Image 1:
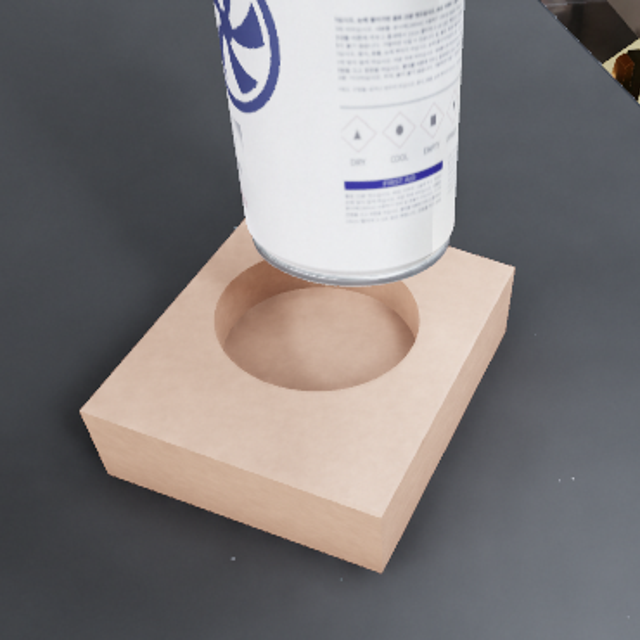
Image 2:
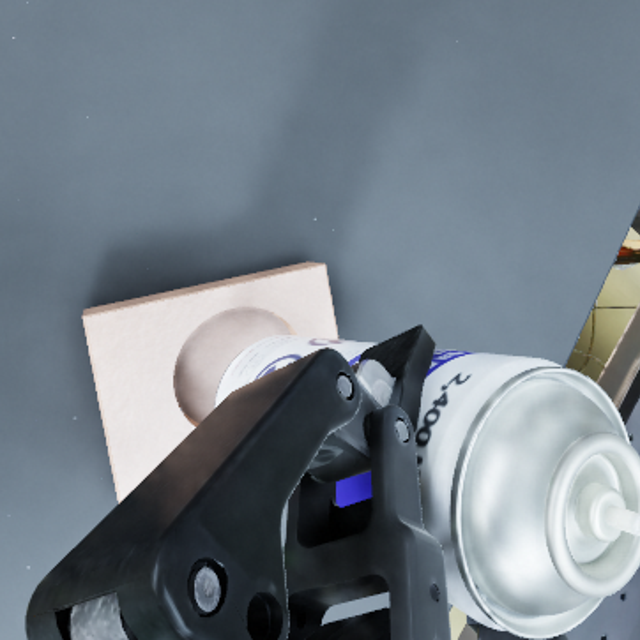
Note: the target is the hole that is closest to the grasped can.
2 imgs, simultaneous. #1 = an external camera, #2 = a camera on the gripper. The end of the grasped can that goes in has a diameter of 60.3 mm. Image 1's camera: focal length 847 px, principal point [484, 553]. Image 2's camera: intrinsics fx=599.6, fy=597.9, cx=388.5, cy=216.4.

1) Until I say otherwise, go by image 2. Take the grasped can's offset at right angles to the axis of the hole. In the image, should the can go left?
Yes

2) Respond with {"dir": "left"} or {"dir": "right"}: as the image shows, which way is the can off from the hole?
{"dir": "right"}

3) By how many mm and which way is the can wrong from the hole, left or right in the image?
10 mm right

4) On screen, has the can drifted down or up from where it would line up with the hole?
Down

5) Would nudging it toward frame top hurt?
No

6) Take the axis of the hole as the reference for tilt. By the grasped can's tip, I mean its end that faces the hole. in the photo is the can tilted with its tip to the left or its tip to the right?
left

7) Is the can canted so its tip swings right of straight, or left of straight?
Left

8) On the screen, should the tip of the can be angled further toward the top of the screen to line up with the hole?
Yes
